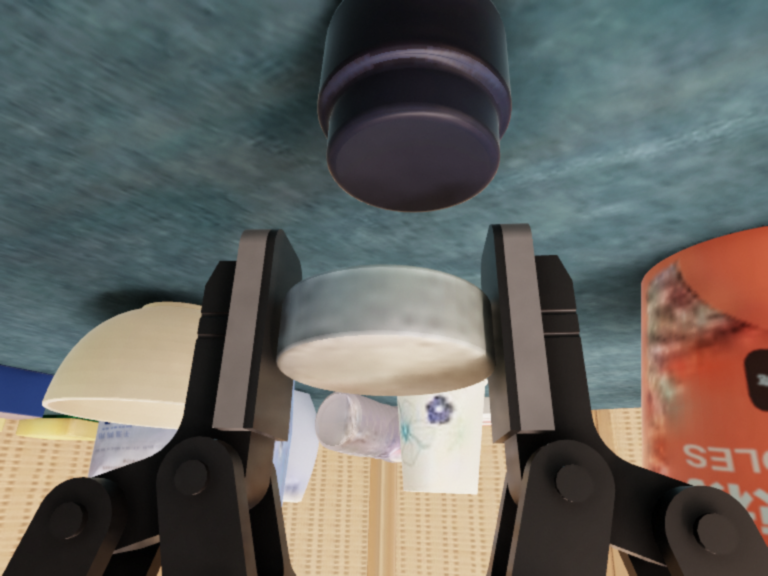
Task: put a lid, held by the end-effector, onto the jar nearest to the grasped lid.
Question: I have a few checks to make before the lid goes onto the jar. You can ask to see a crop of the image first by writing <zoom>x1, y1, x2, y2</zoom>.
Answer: <zoom>230, 100, 610, 480</zoom>
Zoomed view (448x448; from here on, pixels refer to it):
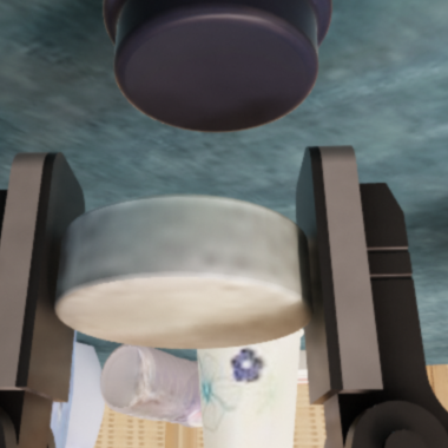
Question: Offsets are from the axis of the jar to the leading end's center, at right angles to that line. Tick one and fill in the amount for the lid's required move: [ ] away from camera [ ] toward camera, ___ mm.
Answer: Toward camera, 8 mm
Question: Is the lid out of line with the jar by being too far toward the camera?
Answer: No
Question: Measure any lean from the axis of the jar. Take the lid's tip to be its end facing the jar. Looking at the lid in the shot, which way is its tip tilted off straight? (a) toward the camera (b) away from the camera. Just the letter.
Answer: b
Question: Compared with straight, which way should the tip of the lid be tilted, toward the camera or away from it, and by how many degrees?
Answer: Toward the camera, 2.7°
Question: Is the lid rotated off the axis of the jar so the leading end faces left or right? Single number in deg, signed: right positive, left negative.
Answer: -1.3
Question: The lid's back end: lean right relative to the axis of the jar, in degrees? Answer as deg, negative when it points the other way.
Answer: +1.3
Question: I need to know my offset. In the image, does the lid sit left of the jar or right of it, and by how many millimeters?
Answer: Left of it, 4 mm
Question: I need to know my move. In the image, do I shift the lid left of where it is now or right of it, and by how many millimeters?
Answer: Right of it, 4 mm
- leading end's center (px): (184, 247)
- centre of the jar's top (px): (214, 84)
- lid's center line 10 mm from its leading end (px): (183, 306)
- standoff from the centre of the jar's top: 26 mm
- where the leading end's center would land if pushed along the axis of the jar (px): (190, 111)
